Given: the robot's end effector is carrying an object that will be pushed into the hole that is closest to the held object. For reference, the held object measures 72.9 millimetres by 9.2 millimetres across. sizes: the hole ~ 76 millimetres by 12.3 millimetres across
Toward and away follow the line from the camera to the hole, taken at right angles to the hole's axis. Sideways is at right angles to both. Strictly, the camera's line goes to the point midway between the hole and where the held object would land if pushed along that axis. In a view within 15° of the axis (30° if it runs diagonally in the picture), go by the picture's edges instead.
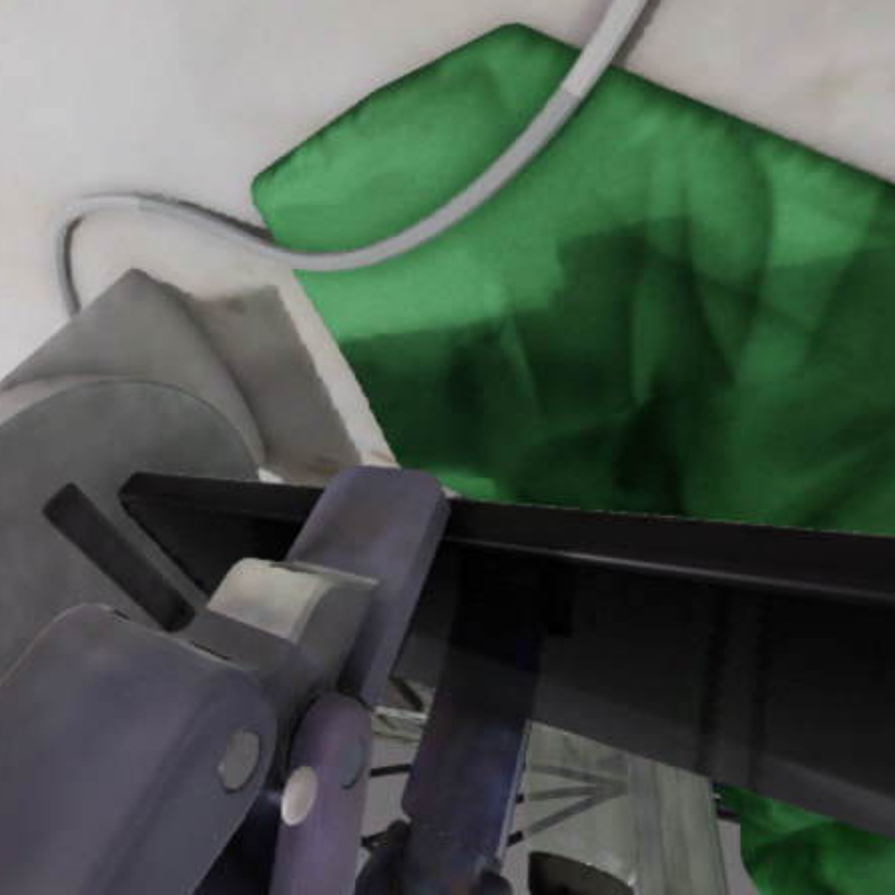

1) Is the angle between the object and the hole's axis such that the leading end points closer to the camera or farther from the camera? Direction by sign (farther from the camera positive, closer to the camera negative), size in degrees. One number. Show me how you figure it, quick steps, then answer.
Leading end at [180, 552]
50 mm back along its center line: [304, 581]
If it were straight, that would be at [291, 606]
The difference has a component of 2.8 px farther from the camera
At about 2.41 px/mm, that's 2.8 / 2.41 = 1.2 mm
Its tail end leans asin(1.2 / 50) = 1° that way, so its leading end points closer to the camera
=> -1
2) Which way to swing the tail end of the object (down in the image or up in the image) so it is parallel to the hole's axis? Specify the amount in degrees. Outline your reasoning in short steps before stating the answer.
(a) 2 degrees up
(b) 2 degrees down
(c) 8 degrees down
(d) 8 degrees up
Leading end at [180, 552]
50 mm back along its center line: [304, 581]
If it were straight, that would be at [291, 606]
The difference has a component of 28.2 px up in the image
At about 4.01 px/mm, that's 28.2 / 4.01 = 7.0 mm
Its tail end leans asin(7.0 / 50) = 8° that way, so its leading end points down in the image
=> c
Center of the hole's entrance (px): [128, 568]
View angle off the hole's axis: 35 degrees
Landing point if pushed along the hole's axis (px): [151, 538]
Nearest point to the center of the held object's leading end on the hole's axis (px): [157, 585]
